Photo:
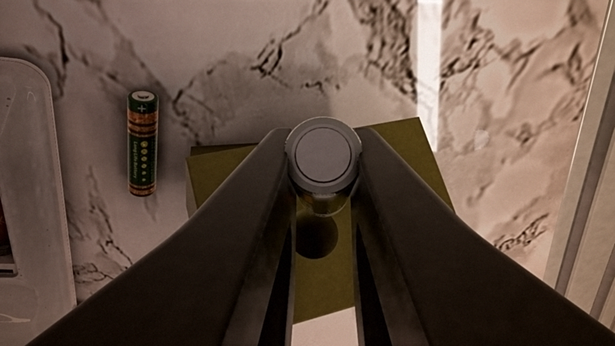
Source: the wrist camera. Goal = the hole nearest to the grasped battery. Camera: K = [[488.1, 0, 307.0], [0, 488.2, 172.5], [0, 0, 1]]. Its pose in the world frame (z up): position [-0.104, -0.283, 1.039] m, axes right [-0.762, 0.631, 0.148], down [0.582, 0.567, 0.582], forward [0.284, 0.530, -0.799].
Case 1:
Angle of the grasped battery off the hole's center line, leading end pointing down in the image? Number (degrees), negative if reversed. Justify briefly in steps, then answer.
Leading end at (323, 193)
30 mm back along its center line: (323, 170)
If it were straight, that would be at (372, 133)
The difference has a component of 37.1 px down in the image
At about 6.04 px/mm, that's 37.1 / 6.04 = 6.1 mm
Its back end leans asin(6.1 / 30) = 12° that way, so its leading end points up in the image
=> -12
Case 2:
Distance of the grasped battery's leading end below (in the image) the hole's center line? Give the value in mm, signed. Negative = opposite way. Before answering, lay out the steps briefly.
Leading end at (323, 193), hole at (313, 232)
Gap along the axis ≈ 22.6 mm
Pushed straight in, it lands at (300, 220)
Its miss has a component of 11.6 px up in the image
Scale that way ≈ 3.86 px/mm
Offset = 11.6 / 3.86 = 3.0 mm
=> -3.0
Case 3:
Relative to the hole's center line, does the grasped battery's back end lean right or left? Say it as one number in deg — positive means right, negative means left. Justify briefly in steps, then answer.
Leading end at (323, 193)
30 mm back along its center line: (323, 170)
If it were straight, that would be at (372, 133)
The difference has a component of 47.6 px left
At about 6.31 px/mm, that's 47.6 / 6.31 = 7.5 mm
Its back end leans asin(7.5 / 30) = 14° that way, so its leading end points right
=> -14
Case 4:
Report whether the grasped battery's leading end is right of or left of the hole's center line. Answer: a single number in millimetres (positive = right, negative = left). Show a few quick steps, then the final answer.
Leading end at (323, 193), hole at (313, 232)
Gap along the axis ≈ 22.6 mm
Pushed straight in, it lands at (300, 220)
Its miss has a component of 12.2 px left
Scale that way ≈ 3.87 px/mm
Offset = 12.2 / 3.87 = 3.2 mm
=> -3.2
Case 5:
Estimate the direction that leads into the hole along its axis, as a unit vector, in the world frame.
[0.63, 0.54, -0.56]
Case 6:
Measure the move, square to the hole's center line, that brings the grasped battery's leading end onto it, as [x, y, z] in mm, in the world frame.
[-0.7, 3.5, 2.6]
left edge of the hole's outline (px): (287, 231)
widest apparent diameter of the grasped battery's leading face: 48 px
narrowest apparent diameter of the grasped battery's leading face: 48 px
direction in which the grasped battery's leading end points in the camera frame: [0.03, 0.16, 0.99]
